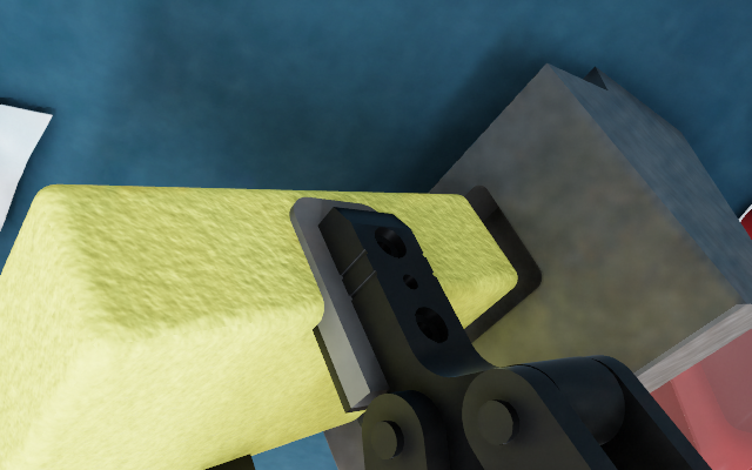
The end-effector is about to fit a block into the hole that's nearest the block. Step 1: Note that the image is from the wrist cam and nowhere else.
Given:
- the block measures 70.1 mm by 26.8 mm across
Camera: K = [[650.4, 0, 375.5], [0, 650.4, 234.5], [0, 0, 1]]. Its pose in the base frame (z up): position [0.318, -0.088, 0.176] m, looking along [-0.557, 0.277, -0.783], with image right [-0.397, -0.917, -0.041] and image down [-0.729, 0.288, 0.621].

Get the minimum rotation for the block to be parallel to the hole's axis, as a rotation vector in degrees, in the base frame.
[-3, 6, -1]
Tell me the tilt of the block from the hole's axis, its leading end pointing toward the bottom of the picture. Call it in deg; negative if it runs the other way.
-6
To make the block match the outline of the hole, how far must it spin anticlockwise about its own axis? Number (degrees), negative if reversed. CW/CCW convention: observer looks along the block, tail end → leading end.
1
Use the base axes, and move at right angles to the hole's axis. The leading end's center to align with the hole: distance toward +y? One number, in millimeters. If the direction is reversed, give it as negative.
-1
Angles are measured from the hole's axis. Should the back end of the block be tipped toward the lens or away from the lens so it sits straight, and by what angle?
Away from the lens, 3°
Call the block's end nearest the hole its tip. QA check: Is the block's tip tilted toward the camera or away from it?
The tip is tilted 3° away from the camera.
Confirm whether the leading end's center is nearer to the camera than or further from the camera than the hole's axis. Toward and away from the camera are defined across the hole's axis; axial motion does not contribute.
Further
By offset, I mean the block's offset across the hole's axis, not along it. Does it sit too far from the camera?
Yes.
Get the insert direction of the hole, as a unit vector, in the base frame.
[-0.72, -0.45, -0.54]
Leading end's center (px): (405, 315)
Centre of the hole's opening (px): (418, 315)
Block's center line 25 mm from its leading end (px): (337, 328)
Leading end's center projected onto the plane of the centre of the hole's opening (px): (415, 314)
